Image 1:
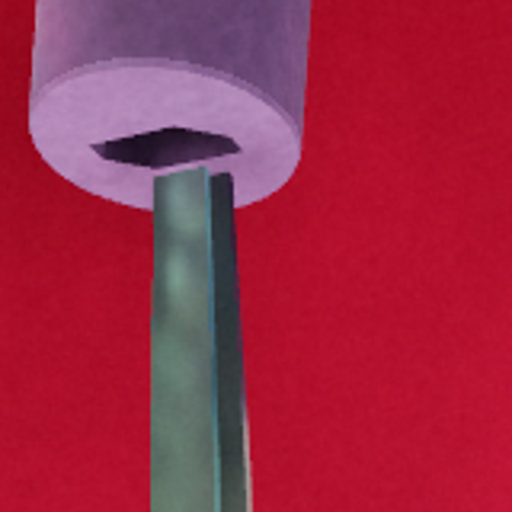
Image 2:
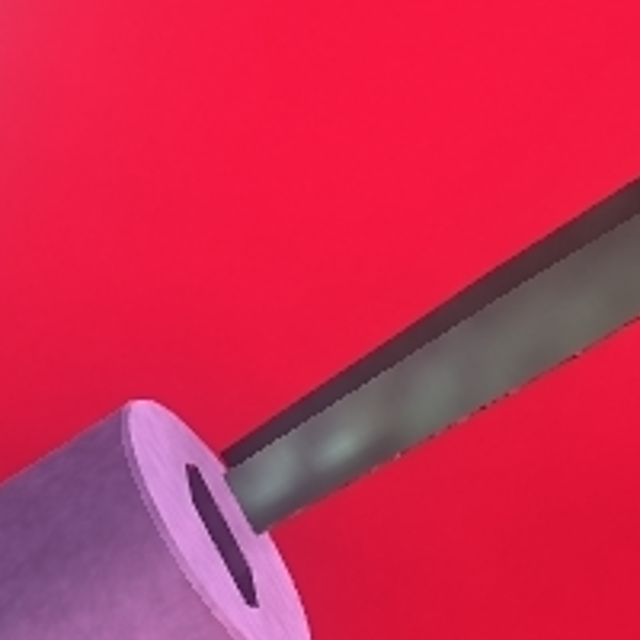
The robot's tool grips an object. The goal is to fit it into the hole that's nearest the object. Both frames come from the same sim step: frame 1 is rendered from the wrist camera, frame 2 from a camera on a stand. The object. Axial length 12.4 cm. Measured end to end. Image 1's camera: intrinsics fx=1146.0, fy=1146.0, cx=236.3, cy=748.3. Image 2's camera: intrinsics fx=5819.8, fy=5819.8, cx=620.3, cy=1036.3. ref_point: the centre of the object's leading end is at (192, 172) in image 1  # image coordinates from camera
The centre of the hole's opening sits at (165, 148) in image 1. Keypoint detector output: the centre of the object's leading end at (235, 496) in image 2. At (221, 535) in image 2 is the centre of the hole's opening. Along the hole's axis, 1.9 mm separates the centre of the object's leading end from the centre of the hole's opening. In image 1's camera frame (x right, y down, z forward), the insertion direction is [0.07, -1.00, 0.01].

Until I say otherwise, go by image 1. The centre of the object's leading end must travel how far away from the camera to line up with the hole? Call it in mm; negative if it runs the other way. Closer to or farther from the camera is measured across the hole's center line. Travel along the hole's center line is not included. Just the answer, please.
+0.2
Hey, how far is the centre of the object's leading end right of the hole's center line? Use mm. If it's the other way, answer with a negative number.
+2.4
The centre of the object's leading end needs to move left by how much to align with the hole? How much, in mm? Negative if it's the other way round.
+2.4
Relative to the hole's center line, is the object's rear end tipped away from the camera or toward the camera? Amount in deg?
6 degrees away
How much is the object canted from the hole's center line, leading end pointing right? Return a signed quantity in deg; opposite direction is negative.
-6
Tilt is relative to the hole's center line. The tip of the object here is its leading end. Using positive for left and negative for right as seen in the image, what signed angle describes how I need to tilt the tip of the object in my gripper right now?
-6°
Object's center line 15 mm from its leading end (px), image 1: (196, 353)
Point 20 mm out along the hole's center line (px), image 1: (149, 381)
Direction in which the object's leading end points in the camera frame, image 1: [-0.02, -1.00, -0.10]
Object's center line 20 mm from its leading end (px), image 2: (471, 351)
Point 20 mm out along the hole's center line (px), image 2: (451, 391)
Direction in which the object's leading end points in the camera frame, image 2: [-0.85, 0.51, 0.12]
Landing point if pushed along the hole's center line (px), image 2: (213, 510)
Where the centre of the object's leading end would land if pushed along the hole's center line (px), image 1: (194, 150)
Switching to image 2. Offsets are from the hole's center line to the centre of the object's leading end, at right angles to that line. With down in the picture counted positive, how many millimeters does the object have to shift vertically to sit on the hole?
1.8 mm
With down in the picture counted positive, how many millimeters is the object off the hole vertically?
-1.8 mm
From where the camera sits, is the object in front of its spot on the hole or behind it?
behind
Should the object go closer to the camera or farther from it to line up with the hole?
Closer
